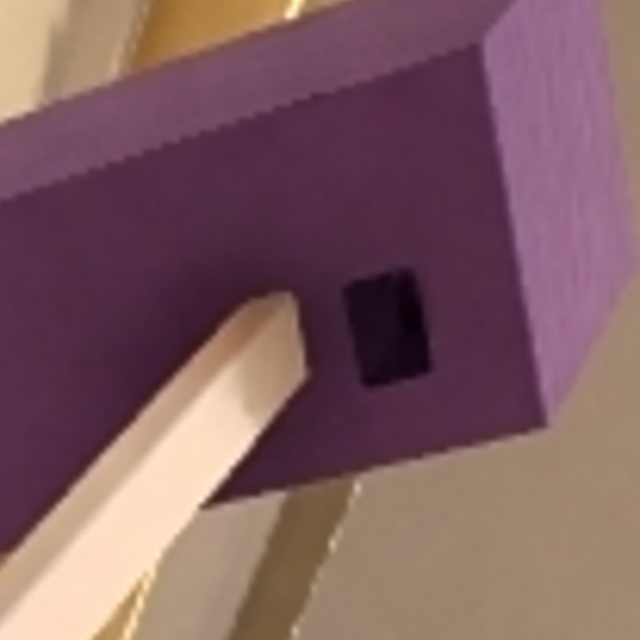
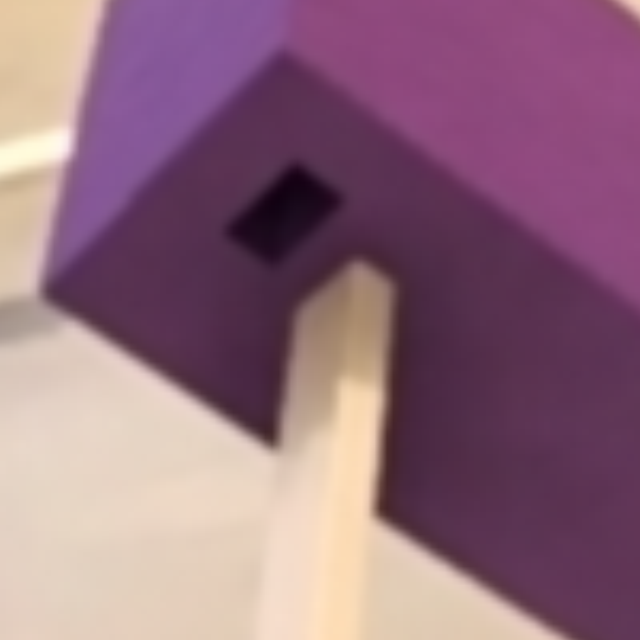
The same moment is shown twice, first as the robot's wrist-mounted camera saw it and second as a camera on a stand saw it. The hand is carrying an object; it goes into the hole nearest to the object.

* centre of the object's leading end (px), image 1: [274, 340]
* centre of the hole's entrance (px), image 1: [387, 328]
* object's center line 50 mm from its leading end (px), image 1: [42, 626]
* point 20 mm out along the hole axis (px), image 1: [311, 434]
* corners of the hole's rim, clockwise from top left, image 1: [341, 284], [414, 264], [434, 372], [362, 391]
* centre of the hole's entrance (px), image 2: [284, 215]
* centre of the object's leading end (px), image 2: [345, 299]
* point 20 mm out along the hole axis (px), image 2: [258, 430]
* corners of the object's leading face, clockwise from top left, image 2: [294, 313], [357, 257], [396, 286], [333, 341]
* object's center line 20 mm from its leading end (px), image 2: [322, 520]
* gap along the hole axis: 1 mm
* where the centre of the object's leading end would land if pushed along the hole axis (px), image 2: [346, 285]
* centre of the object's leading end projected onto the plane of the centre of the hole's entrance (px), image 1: [279, 334]
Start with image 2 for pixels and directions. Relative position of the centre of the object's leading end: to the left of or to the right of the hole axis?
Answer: right
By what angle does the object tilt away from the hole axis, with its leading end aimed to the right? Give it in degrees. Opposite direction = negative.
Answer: 1
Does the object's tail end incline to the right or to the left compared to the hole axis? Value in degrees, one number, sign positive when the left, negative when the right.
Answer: 1
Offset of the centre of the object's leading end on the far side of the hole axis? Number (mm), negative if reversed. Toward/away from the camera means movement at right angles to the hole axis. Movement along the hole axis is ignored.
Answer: 5
